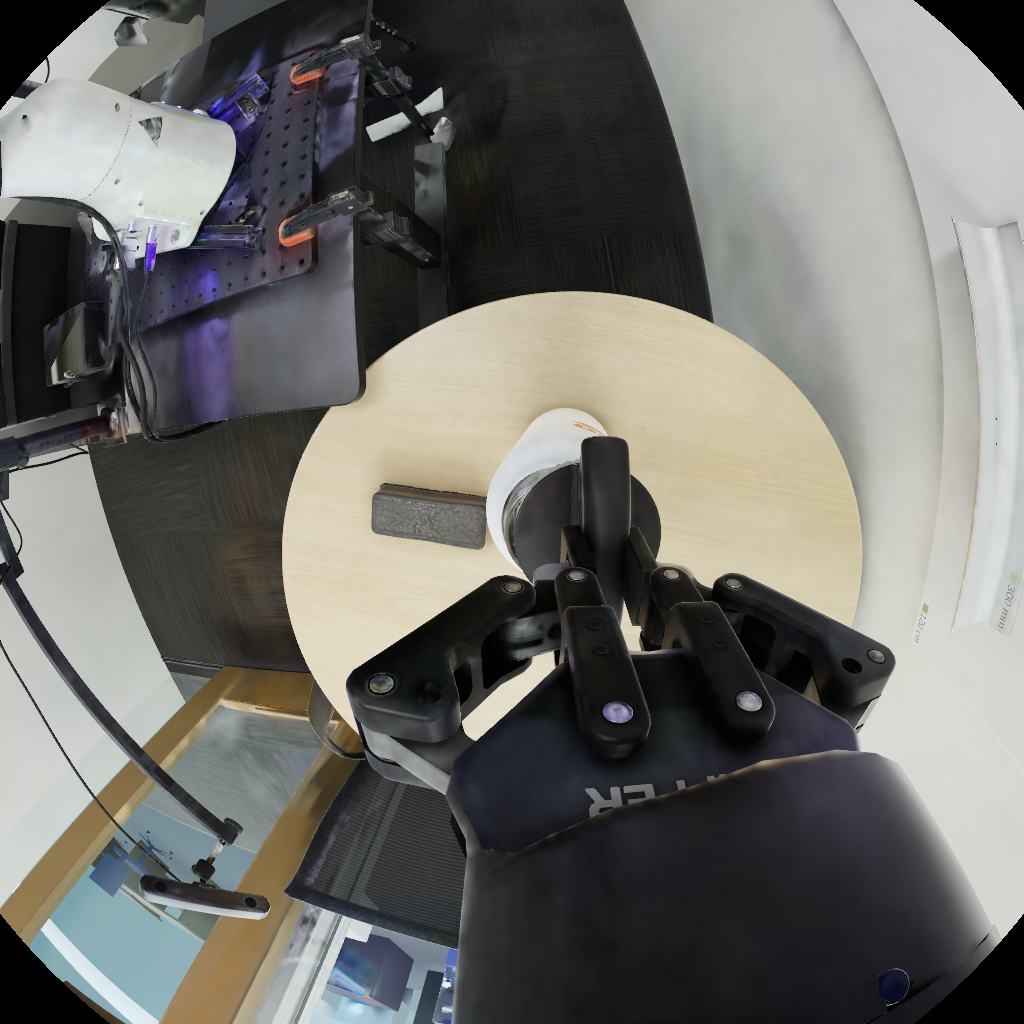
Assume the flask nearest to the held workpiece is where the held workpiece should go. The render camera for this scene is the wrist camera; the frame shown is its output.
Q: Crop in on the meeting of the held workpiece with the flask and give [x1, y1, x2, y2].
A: [410, 370, 700, 660]
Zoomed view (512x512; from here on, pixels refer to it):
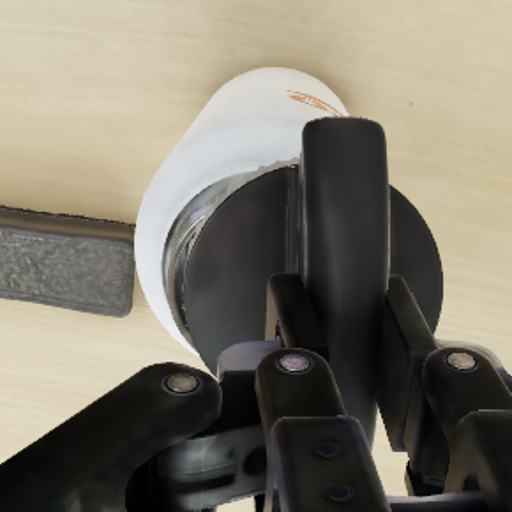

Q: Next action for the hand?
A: Swing the held workpiece's rear end 5° to the left and 7° away from the viewer, pivoting on its leading end. Shift the held workpiece 0.0119 m to the left and 0.0059 m away from the viewer. Then push it straight on.

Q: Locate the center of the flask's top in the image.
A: (264,290)

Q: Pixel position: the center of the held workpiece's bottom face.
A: (306,278)

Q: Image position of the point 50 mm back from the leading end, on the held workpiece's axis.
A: (334,330)

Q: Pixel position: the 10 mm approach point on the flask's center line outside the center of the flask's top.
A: (264,303)

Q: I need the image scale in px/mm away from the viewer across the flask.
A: 3.2

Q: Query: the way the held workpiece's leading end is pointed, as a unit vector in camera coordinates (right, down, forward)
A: [0.03, -0.19, 0.98]

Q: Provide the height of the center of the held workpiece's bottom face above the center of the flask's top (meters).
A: 0.0060 m

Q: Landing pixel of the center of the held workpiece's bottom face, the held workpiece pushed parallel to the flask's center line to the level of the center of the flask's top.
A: (306,271)

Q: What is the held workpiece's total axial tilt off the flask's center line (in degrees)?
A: 9°

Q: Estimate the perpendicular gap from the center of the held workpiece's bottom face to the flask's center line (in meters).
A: 0.0133 m
